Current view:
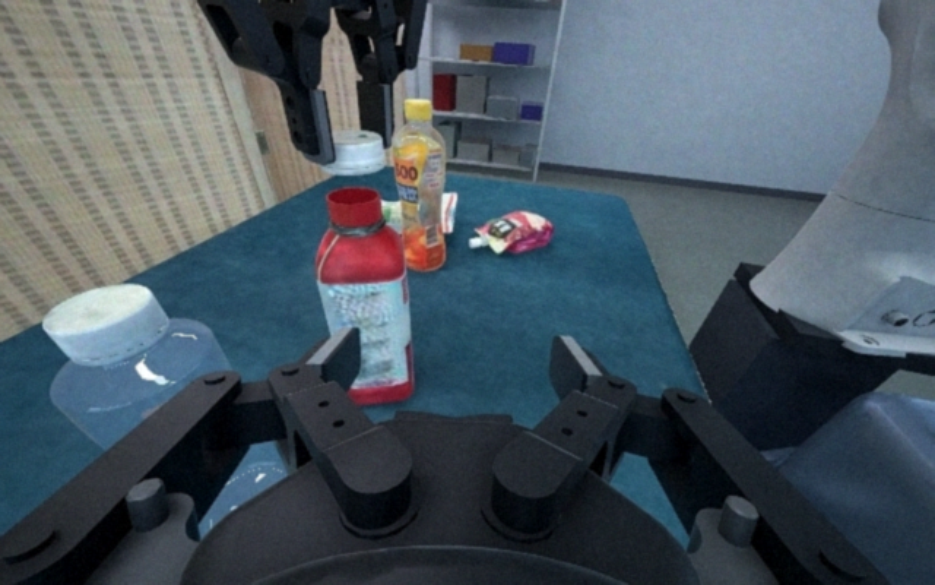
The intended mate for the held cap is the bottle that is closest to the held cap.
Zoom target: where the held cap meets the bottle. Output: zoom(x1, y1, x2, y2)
zoom(290, 90, 440, 240)
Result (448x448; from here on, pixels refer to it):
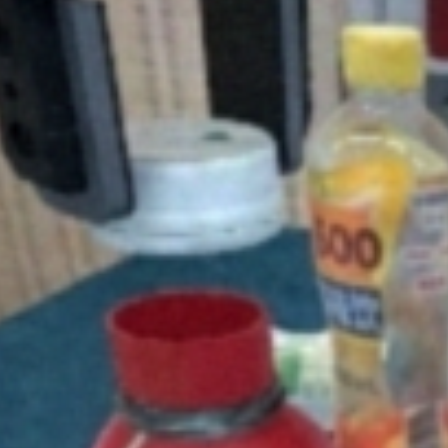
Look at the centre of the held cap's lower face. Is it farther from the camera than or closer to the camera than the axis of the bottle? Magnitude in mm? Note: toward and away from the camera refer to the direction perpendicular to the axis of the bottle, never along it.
Unclear from this view: probably between 2.0 mm farther and 15.0 mm farther. A closer look or another angle would help.
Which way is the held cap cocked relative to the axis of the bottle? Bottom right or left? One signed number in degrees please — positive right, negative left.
+0.9
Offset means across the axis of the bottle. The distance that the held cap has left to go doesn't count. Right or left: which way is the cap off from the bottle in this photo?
It's off to the right.
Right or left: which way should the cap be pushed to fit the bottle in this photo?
It should be pushed to the left.
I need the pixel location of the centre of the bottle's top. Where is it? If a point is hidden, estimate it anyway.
(188, 315)
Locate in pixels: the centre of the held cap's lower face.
(188, 225)
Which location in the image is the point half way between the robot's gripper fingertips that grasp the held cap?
(175, 159)
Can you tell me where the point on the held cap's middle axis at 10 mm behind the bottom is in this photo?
(180, 176)
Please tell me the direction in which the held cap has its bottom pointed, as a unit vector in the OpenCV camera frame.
[-0.04, 0.80, 0.60]
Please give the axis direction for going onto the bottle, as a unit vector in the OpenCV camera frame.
[-0.06, 0.81, 0.58]
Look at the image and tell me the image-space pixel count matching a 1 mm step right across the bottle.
4.7
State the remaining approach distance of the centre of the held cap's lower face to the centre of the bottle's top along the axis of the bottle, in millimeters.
17.8 mm
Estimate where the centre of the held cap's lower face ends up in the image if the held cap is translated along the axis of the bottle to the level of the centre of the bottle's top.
(199, 306)
